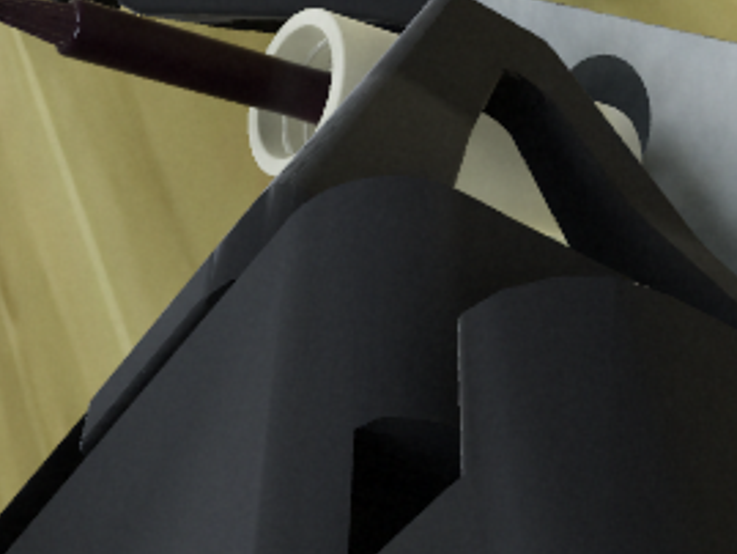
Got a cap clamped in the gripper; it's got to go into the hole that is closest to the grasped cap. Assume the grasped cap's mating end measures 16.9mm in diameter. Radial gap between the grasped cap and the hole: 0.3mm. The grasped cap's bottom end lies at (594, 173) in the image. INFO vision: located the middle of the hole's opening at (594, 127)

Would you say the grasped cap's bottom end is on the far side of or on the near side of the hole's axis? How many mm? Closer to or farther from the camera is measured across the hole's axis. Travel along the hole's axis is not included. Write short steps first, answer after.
Leading end at (594, 173), hole at (594, 127)
Gap along the axis ≈ 1.6 mm
Pushed straight in, it lands at (603, 175)
Its miss has a component of 18.4 px to the near side
Scale that way ≈ 6.18 px/mm
Offset = 18.4 / 6.18 = 3.0 mm
So: near side, 3.0 mm

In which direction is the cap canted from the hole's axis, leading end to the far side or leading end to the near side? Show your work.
Leading end at (594, 173)
50 mm back along its center line: (208, 68)
If it were straight, that would be at (217, 98)
The difference has a component of 16.9 px to the far side
At about 5.45 px/mm, that's 16.9 / 5.45 = 3.1 mm
Its tail end leans asin(3.1 / 50) = 4° that way, so its leading end points to the near side
So: near side
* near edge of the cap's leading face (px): (641, 184)
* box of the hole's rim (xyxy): [542, 54, 650, 202]
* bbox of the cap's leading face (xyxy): [547, 106, 643, 242]
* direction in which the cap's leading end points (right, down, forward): [0.77, 0.26, 0.58]
